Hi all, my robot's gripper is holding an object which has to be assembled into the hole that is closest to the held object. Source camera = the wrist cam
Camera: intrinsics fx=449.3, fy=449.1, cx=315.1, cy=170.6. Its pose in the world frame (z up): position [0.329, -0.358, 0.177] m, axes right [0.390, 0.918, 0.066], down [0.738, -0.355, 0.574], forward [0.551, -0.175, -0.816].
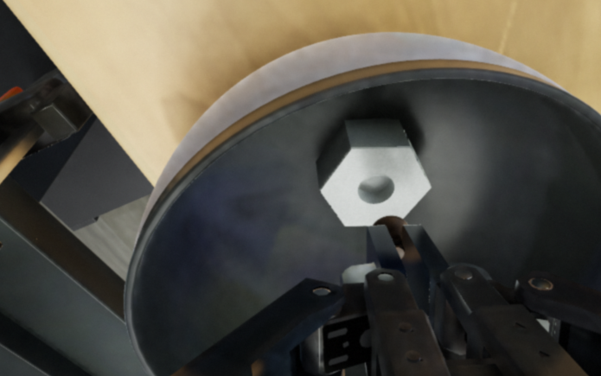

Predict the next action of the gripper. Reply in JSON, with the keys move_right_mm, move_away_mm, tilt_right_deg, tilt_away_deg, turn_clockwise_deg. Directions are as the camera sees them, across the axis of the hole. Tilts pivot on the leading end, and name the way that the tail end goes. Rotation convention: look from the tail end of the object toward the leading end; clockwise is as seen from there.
{"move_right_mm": -0.5, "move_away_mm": -3.6, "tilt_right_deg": 1, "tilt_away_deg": 6, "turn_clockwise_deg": 0}

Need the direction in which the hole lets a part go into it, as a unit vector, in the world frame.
[0.00, 0.00, -1.00]

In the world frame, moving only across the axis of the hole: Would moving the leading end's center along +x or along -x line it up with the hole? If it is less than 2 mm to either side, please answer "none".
-x

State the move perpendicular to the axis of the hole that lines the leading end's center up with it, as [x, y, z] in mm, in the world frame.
[-3.6, -0.1, 0.0]

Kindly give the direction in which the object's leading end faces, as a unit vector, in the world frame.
[0.10, 0.00, -1.00]

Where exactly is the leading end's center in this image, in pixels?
[389, 230]

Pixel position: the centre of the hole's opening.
[376, 189]

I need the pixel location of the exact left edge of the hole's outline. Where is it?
[358, 194]

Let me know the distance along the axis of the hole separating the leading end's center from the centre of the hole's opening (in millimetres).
22.5

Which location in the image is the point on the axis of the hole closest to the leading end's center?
[386, 224]

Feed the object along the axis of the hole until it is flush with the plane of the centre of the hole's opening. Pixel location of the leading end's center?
[378, 195]
